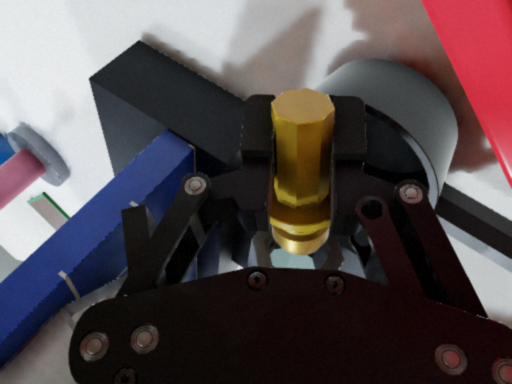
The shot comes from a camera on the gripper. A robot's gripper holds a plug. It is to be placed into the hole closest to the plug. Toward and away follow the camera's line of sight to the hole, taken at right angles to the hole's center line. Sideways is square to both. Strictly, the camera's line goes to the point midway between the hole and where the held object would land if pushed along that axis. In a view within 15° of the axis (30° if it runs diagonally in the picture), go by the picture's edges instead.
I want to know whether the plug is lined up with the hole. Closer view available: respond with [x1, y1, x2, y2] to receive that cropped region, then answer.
[180, 90, 440, 350]
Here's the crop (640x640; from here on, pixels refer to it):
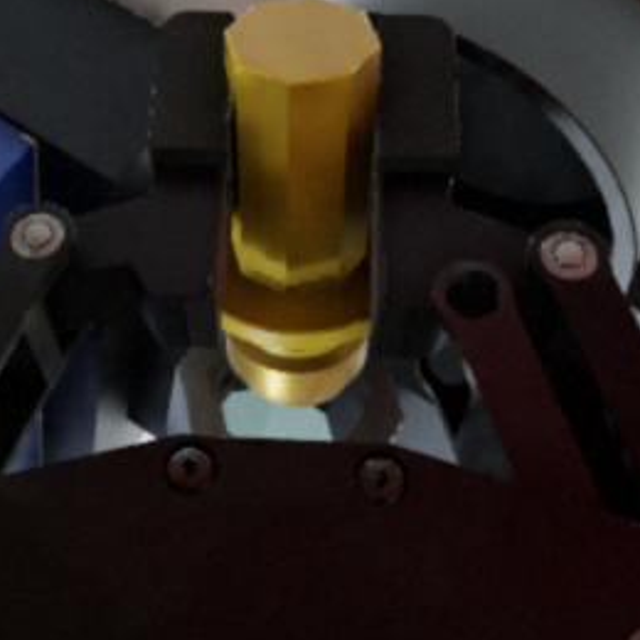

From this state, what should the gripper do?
Swing the plug's rear end 12° right and 9° to the near side, pivoting on its leading end. Shift the plug 0.7 mm right and 1.9 mm to the near side. Then slide it straight in.

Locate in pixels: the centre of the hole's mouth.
(291, 390)

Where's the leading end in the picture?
(296, 364)

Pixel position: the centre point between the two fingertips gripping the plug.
(305, 81)

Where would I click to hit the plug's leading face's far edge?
(314, 322)

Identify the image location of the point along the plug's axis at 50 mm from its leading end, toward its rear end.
(301, 52)

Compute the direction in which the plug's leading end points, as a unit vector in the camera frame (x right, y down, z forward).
[0.05, 0.71, 0.70]

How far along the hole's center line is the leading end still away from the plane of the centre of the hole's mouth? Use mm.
3.6 mm

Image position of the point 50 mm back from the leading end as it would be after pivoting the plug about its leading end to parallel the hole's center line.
(383, 130)
